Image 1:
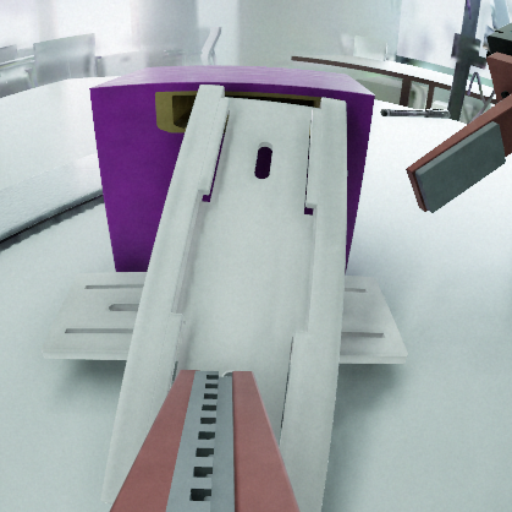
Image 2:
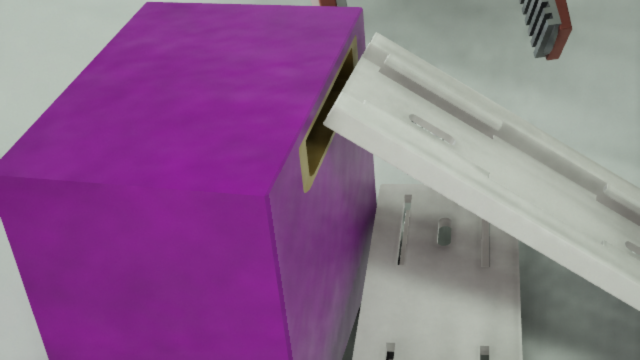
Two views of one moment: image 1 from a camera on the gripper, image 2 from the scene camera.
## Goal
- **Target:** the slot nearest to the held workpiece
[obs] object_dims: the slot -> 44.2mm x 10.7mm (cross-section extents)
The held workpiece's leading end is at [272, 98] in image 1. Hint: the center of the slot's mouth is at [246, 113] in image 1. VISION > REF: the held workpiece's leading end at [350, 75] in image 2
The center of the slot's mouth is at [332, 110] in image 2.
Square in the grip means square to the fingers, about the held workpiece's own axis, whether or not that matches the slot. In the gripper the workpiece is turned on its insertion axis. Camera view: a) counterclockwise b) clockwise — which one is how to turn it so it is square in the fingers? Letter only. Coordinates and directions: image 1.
b
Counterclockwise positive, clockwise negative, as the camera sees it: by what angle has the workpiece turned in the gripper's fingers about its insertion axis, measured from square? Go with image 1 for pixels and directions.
2°
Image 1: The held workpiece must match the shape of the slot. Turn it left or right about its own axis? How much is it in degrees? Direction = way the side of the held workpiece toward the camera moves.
3° left
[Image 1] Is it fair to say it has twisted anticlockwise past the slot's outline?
No
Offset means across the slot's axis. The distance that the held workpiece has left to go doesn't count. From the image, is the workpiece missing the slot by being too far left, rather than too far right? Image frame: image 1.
No
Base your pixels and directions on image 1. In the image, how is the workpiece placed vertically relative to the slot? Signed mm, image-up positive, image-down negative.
+5.6 mm
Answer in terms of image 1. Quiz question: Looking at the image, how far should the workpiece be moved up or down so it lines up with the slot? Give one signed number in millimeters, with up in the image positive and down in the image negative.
-5.6 mm
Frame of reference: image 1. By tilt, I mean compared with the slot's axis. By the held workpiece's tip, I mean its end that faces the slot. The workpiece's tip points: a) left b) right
b
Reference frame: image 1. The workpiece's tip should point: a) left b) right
a
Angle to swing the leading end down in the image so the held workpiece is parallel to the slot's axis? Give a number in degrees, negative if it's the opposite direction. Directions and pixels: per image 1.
31
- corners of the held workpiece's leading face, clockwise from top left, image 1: [199, 83], [346, 100], [341, 117], [201, 100]
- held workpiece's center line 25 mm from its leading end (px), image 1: [263, 161]
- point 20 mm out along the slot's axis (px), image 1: [240, 128]
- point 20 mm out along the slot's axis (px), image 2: [416, 115]
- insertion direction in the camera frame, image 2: [-0.96, -0.07, 0.26]
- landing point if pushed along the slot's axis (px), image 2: [337, 74]
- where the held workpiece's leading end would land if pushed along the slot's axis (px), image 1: [272, 96]
